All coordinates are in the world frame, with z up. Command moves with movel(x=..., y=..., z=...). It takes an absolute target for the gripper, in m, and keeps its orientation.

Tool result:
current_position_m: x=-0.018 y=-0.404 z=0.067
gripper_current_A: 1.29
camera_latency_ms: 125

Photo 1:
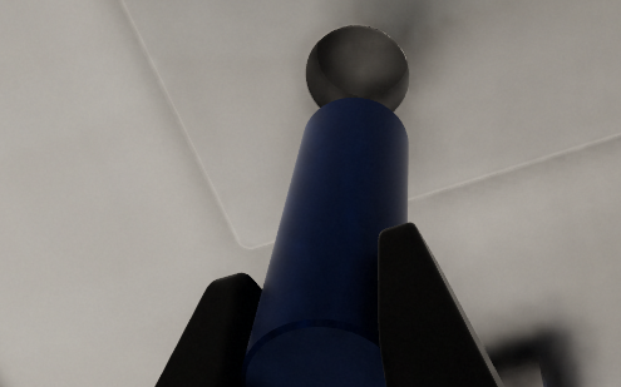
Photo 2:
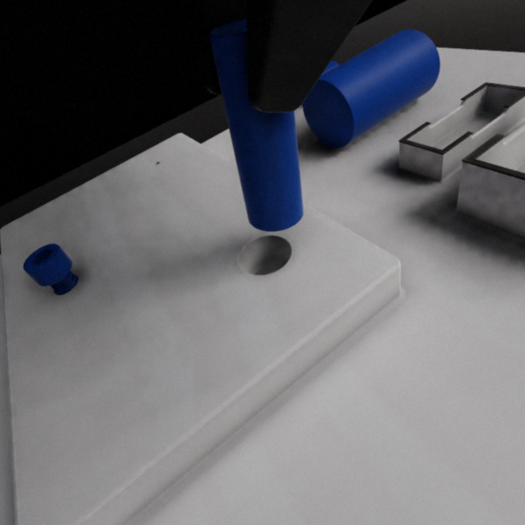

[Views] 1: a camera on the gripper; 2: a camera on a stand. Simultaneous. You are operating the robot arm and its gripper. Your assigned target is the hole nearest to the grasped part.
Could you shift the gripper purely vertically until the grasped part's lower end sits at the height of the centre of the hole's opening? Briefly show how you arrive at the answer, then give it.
Now at x=-0.018 y=-0.404 z=0.067
Move by x=0.000 y=0.000 z=-0.012
x: -0.018 + 0.000 = -0.018
y: -0.404 + 0.000 = -0.404
z: 0.067 - 0.012 = 0.055
Answer: movel(x=-0.018, y=-0.404, z=0.055)
